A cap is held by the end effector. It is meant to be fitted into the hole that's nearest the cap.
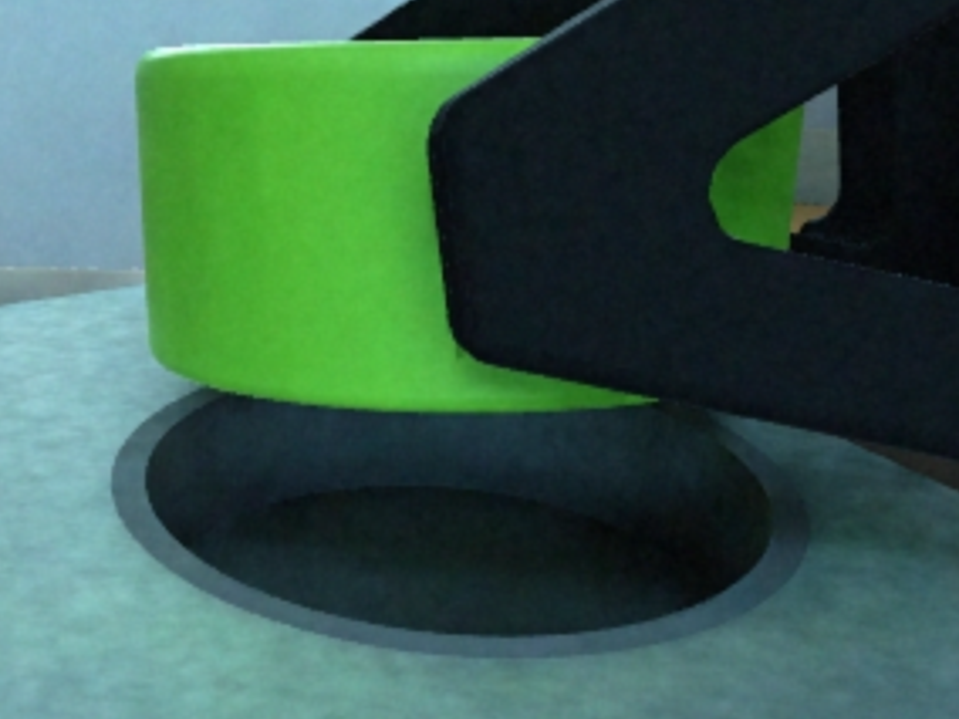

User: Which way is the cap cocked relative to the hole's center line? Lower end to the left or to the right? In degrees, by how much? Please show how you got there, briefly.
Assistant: Lower end at (455, 347)
20 mm back along its center line: (463, 74)
If it were straight, that would be at (480, 78)
The difference has a component of 17.7 px to the left
At about 13.84 px/mm, that's 17.7 / 13.84 = 1.3 mm
Its rear end leans asin(1.3 / 20) = 4° that way, so its lower end points to the right
So: 4 degrees right
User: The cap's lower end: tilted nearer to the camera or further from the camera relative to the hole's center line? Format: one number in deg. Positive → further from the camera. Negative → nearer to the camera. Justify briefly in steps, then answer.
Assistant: If it were straight, the cap would be seen about 70° from end-on
It's seen about 80° from end-on
Its rear end leans 80 - 70 = 10° further from the camera, so its lower end points nearer to the camera
So: -10
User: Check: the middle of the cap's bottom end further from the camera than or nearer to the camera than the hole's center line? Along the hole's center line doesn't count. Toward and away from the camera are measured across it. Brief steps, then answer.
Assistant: Lower end at (455, 347), hole at (454, 475)
Gap along the axis ≈ 9.2 mm
Pushed straight in, it lands at (445, 454)
Its miss has a component of 20.6 px further from the camera
Scale that way ≈ 5.1 px/mm
Offset = 20.6 / 5.1 = 4.0 mm
So: Further
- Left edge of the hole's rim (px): (152, 450)
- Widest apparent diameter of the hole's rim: 629 px
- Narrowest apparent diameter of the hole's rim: 267 px
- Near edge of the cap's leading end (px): (443, 417)
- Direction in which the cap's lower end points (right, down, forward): [0.01, 0.93, 0.38]
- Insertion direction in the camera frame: [-0.03, 0.85, 0.53]
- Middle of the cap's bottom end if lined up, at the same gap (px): (465, 366)
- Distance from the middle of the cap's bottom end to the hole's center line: 4.1 mm
